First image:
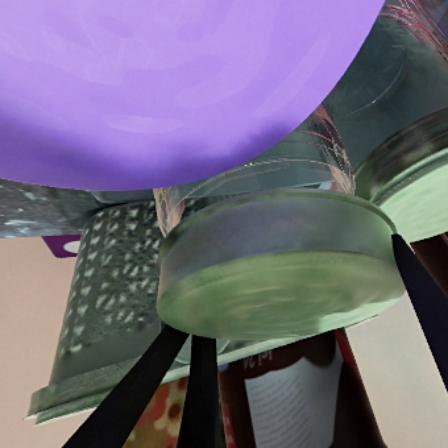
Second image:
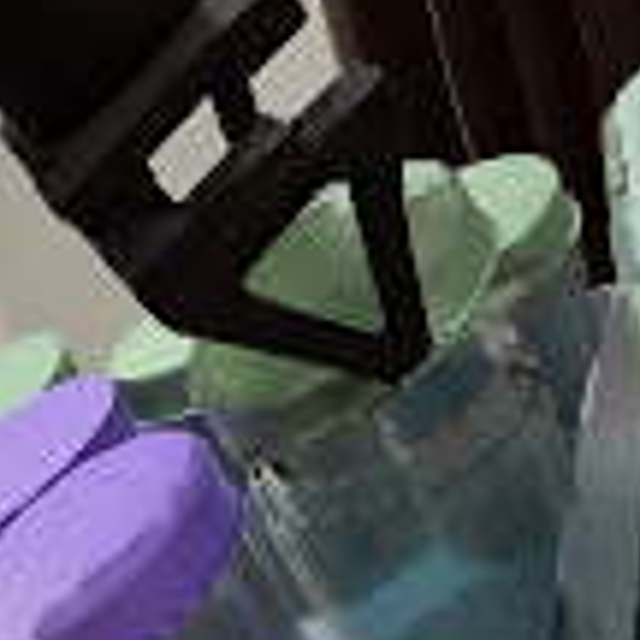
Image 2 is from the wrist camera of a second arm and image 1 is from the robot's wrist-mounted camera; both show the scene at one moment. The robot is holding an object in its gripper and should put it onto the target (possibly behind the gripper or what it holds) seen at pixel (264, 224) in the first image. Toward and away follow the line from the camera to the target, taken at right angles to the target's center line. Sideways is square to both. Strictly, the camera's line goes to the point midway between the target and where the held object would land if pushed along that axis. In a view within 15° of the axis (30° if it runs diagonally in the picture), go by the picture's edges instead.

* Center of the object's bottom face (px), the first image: x=280, y=267
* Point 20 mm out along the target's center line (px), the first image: x=275, y=263
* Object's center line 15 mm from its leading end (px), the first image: x=284, y=301
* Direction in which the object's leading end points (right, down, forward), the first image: [-0.10, -0.80, 0.59]
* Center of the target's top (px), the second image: x=379, y=391
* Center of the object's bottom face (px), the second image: x=351, y=323
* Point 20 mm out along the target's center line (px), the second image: x=355, y=332
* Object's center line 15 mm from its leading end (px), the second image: x=324, y=285
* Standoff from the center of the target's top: 22 mm
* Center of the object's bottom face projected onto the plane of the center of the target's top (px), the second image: x=378, y=390
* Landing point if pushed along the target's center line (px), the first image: x=267, y=222
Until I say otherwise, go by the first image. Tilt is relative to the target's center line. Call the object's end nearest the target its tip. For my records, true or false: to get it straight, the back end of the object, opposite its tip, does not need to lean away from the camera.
False
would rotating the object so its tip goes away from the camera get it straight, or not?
no
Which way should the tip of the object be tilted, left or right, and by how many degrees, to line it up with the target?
Left, 8 degrees
